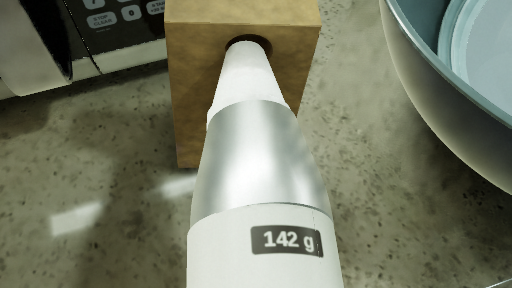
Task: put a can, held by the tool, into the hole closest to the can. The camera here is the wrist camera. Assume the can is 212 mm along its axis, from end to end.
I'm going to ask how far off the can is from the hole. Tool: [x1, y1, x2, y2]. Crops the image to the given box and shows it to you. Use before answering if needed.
[140, 0, 340, 200]
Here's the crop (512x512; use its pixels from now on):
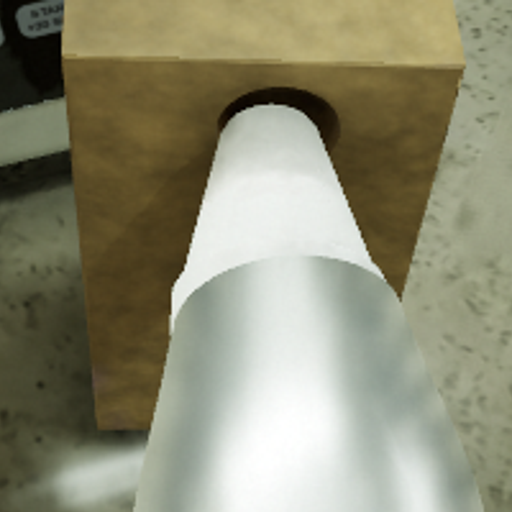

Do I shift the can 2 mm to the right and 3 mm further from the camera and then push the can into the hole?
Yes. It's already straight, so go ahead.
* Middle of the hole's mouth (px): (278, 131)
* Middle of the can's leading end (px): (268, 130)
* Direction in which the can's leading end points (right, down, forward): [-0.07, -0.84, 0.54]
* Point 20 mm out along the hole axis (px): (284, 213)
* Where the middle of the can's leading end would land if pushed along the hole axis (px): (268, 122)
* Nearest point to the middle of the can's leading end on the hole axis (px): (278, 140)
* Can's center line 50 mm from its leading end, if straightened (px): (285, 355)
